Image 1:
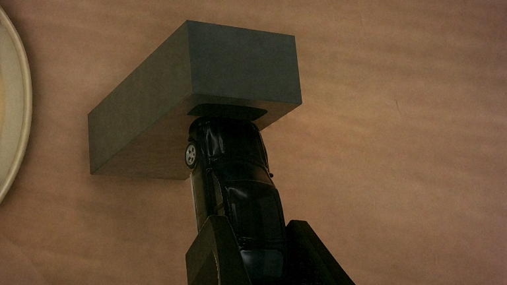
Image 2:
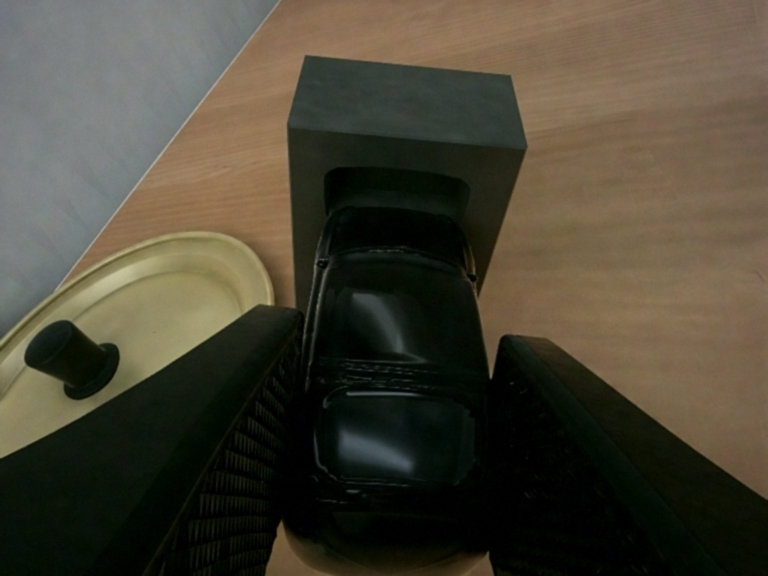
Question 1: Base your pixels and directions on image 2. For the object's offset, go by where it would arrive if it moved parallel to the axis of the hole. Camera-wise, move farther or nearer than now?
Nearer

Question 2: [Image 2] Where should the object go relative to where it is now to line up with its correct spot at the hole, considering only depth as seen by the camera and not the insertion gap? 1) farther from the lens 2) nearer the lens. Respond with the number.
2

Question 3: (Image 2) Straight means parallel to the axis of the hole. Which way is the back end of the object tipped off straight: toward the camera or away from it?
The back end is tipped toward the camera.

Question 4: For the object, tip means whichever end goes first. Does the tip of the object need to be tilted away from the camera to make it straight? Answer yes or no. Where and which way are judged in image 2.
no

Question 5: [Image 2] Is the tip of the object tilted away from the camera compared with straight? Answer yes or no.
yes
